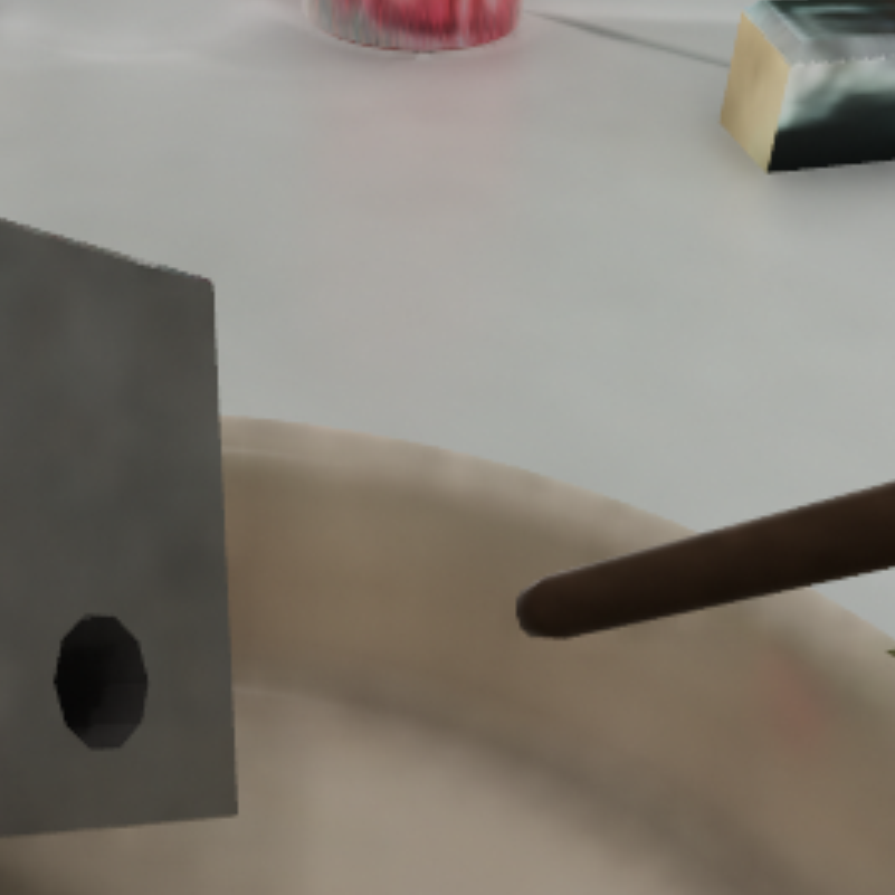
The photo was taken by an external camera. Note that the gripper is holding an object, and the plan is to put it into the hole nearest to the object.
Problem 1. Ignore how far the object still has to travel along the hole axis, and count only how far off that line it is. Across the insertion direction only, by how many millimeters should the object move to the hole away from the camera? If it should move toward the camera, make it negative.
-4.3 mm

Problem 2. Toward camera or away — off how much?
4.3 mm away from the camera.

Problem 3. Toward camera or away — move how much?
4.3 mm toward the camera.

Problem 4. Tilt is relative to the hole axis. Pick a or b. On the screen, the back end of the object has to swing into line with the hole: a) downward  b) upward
a

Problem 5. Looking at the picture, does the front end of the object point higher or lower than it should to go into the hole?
lower

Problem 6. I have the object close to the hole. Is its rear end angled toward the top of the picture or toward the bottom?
Top

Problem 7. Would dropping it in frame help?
Yes

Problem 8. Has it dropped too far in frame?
No

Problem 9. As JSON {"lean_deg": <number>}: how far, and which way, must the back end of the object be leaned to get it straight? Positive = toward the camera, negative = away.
{"lean_deg": -2.9}

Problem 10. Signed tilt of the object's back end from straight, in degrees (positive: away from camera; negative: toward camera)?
-2.9°

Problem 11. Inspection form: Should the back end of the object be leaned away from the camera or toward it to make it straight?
The back end should be leaned 2.9° away from the camera.
